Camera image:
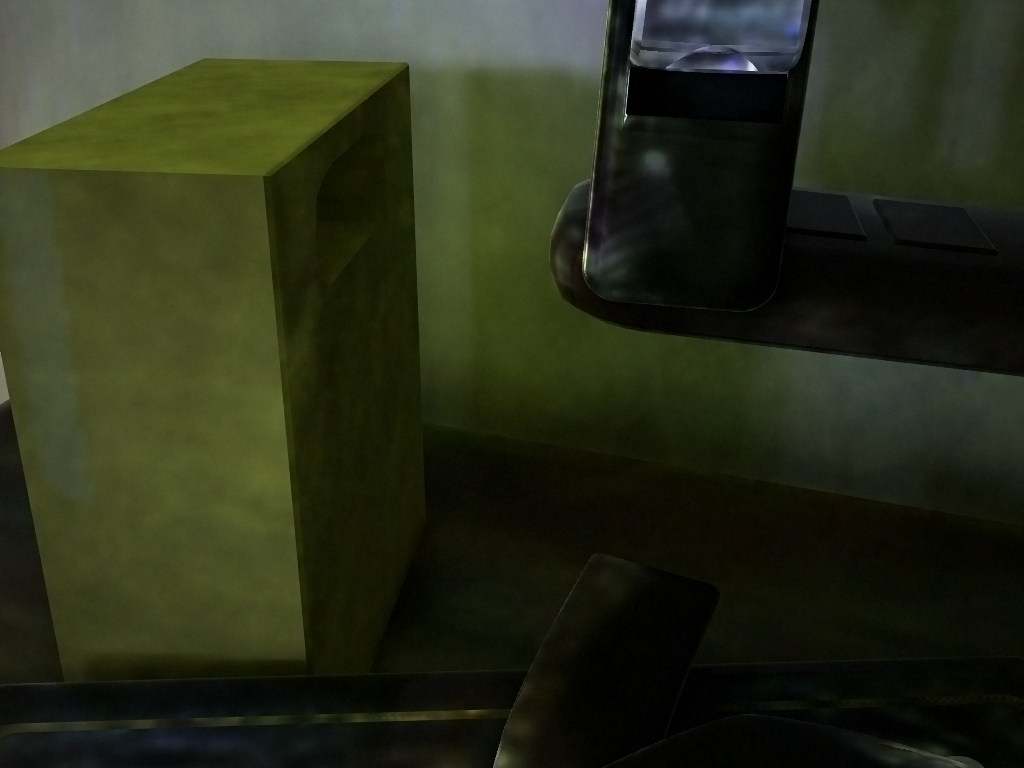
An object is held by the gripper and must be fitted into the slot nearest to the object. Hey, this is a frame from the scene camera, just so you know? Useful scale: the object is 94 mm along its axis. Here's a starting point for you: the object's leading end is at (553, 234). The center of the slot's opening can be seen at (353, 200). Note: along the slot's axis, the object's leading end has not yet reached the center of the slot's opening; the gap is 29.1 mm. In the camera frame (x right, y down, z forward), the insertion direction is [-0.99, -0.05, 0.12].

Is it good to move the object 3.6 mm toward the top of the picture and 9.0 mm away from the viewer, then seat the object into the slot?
Not yet. Tilt the object's back end 4.2° toward the top of the picture, pivoting on its leading end. Then make that move, and push it straight in.
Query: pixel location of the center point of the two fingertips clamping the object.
(674, 257)
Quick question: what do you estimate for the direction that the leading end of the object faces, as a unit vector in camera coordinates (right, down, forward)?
[-0.99, -0.12, 0.09]
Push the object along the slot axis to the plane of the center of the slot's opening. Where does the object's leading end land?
(336, 226)
